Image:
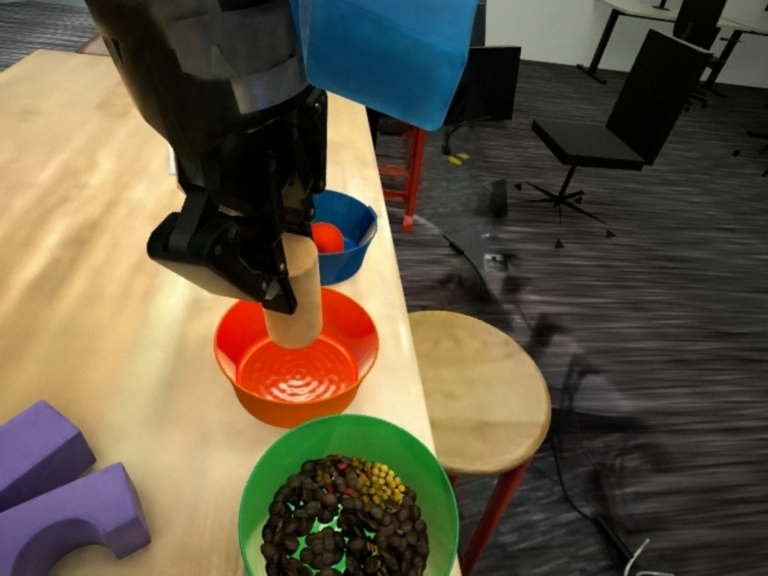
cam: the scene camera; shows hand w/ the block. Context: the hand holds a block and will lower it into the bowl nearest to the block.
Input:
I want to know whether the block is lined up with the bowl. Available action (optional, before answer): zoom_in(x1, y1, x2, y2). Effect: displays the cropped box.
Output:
zoom_in(100, 220, 410, 530)
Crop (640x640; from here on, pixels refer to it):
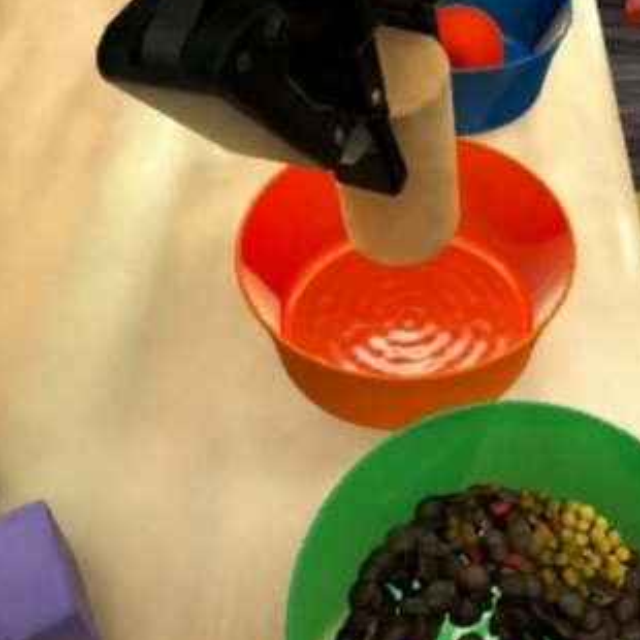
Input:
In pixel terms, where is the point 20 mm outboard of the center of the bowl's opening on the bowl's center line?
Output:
(412, 200)
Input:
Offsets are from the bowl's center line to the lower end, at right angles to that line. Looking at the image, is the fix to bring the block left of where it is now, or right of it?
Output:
The fix is to bring it right.
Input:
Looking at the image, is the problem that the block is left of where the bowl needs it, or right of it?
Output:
It's left of it.
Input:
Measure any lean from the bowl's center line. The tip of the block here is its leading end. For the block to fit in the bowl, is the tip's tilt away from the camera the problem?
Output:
Yes
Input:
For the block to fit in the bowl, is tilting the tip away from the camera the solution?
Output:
No
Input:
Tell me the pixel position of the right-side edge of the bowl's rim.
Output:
(571, 239)
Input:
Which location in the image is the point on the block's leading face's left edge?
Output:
(345, 222)
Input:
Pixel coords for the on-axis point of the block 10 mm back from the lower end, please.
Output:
(400, 203)
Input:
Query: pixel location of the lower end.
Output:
(403, 219)
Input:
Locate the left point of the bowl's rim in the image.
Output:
(242, 238)
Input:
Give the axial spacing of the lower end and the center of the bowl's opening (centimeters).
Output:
1.87
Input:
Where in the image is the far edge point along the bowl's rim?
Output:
(413, 132)
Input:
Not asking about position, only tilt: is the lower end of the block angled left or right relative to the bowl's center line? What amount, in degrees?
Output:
6° right
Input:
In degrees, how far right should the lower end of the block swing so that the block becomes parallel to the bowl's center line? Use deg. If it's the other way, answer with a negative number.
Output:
-6
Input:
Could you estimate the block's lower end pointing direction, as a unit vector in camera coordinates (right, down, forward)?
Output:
[-0.06, 0.60, 0.79]
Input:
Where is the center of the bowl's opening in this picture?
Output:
(411, 239)
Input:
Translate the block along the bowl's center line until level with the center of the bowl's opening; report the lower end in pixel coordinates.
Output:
(402, 255)
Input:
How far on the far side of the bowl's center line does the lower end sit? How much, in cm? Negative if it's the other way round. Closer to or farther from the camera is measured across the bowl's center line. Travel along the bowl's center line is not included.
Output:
-0.80
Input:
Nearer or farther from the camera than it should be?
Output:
nearer
